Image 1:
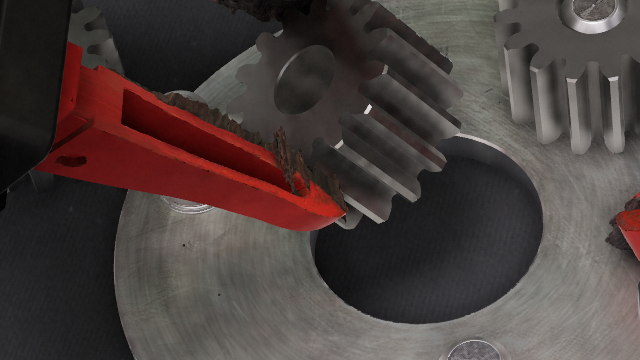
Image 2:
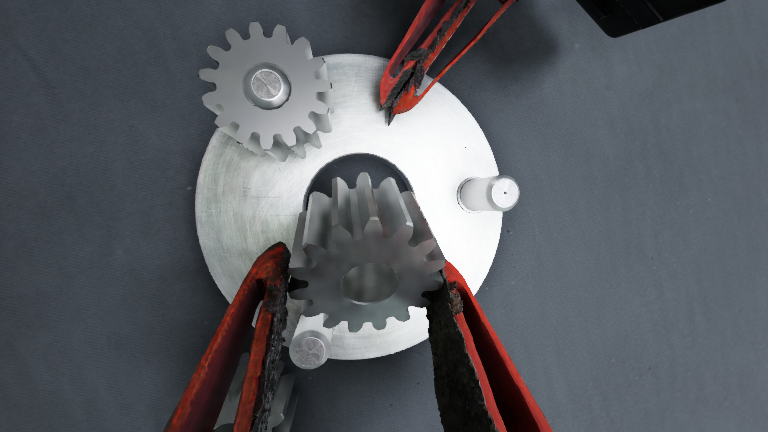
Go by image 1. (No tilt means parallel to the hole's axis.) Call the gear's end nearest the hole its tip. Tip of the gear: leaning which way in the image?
Right

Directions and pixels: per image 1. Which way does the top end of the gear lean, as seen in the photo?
Left

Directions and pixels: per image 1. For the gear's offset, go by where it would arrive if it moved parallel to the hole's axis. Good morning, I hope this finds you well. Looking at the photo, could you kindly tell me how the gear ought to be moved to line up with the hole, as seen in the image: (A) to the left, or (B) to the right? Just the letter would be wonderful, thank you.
B

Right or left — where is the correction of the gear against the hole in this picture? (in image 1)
Right

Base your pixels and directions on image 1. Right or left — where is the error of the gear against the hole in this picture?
Left

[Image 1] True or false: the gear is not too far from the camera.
False

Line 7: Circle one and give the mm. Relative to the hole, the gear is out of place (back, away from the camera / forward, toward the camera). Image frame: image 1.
Back, away from the camera, 2.2 mm
